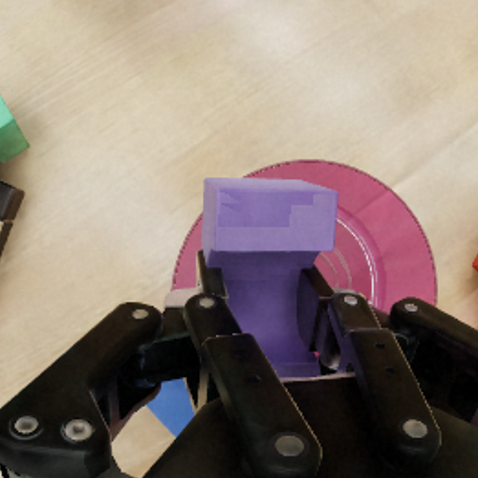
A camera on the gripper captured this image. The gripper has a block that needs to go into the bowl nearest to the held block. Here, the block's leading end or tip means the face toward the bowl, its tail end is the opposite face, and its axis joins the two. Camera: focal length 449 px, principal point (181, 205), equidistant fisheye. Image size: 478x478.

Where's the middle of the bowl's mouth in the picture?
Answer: (312, 299)

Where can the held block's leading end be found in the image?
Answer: (248, 275)

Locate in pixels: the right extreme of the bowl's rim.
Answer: (435, 293)

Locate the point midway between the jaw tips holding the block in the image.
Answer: (249, 271)

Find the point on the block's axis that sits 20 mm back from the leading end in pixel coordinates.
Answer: (259, 292)

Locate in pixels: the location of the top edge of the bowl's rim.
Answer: (309, 161)

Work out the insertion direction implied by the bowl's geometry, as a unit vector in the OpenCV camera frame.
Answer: [0.09, 0.09, 0.99]

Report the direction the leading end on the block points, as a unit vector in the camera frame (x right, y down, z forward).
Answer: [-0.05, -0.14, 0.99]

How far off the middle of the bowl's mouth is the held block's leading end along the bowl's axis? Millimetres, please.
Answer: Can't tell exactly when looking along the axis: about 4 to 24 mm. A look from the side would settle it.

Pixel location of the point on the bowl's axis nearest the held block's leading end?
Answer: (318, 303)

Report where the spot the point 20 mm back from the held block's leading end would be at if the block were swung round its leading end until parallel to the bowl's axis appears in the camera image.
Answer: (251, 278)

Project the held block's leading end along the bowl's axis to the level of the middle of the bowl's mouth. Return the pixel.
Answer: (246, 273)

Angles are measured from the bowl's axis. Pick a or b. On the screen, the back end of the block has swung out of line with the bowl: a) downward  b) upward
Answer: a

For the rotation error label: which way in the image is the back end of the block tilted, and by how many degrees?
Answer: Right, 8°

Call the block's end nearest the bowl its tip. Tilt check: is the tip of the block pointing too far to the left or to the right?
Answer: left

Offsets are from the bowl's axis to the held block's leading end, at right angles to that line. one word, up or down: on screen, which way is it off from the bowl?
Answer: up
